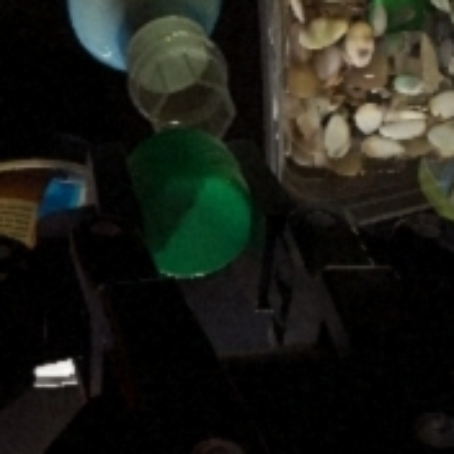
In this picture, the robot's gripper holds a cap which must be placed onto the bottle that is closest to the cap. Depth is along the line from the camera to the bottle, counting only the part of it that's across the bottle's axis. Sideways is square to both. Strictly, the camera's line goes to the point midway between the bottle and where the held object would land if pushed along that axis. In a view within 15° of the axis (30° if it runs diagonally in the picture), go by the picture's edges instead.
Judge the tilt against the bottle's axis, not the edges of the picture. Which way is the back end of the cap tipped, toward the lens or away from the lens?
Toward the lens
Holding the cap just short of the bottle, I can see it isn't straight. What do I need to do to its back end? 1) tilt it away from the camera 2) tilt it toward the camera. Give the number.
1
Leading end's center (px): (177, 180)
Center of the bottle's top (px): (193, 116)
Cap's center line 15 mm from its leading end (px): (190, 218)
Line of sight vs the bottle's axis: 34.9 deg
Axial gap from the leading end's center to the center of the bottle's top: 21.4 mm
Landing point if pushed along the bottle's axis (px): (159, 125)
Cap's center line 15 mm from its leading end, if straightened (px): (192, 225)
